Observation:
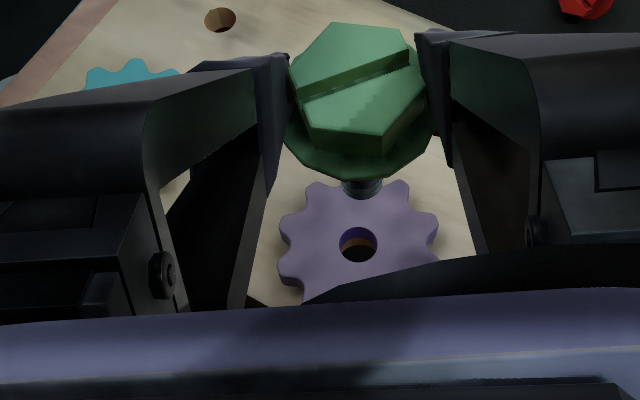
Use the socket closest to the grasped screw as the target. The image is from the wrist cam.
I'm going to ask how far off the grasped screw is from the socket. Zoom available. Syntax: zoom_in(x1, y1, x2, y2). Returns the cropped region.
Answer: zoom_in(260, 90, 490, 320)
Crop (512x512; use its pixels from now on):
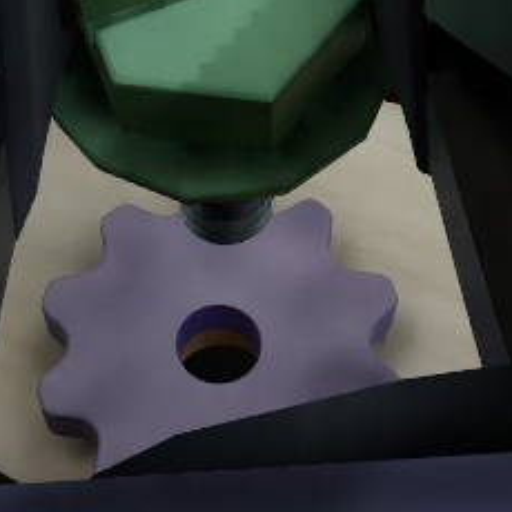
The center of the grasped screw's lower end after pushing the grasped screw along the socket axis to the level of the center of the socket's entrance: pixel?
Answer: (224, 316)
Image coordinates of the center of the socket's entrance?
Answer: (218, 343)
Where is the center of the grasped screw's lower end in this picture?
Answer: (223, 204)
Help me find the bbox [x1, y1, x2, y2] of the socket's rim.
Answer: [176, 304, 260, 383]
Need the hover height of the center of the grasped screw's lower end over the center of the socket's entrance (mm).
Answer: 35 mm
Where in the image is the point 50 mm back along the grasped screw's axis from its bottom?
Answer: (210, 11)
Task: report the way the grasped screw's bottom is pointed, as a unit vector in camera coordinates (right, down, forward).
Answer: [0.08, 0.33, 0.94]
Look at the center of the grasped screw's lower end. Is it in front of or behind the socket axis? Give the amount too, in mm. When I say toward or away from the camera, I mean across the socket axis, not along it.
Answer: Behind, 4 mm
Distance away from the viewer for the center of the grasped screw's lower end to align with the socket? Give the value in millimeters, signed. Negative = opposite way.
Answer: -4
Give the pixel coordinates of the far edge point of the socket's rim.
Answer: (217, 304)
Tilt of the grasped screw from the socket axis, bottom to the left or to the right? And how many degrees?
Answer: Right, 1.1°
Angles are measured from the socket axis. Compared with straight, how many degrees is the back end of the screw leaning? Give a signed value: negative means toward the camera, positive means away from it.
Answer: -6.2°
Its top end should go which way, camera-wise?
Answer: Away from the camera.
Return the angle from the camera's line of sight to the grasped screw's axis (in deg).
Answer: 21.1°
